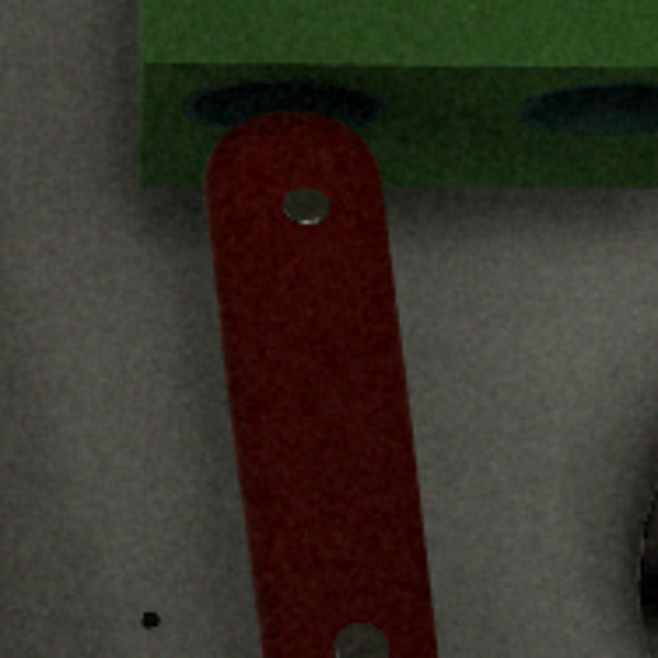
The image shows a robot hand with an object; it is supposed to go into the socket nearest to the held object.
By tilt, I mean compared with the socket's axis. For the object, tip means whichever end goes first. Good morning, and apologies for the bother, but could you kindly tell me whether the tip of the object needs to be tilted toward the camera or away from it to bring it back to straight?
Toward
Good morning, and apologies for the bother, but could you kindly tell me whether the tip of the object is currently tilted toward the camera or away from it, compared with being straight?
Away
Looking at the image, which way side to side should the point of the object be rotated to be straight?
Right
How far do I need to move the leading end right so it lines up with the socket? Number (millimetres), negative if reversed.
0
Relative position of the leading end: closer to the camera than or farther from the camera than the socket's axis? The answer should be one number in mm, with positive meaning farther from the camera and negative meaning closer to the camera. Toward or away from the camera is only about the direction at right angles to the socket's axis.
-4
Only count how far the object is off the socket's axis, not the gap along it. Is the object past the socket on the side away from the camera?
No
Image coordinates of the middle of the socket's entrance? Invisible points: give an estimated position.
[284, 107]
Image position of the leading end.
[284, 121]
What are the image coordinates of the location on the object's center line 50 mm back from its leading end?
[331, 514]
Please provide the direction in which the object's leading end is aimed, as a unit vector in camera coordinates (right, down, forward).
[-0.11, -0.77, 0.63]
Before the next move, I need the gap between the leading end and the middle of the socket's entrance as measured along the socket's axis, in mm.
3 mm
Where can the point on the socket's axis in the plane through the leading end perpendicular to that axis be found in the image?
[285, 135]
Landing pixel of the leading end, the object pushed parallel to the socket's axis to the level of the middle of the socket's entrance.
[283, 92]
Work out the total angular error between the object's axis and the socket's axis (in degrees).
19.3°
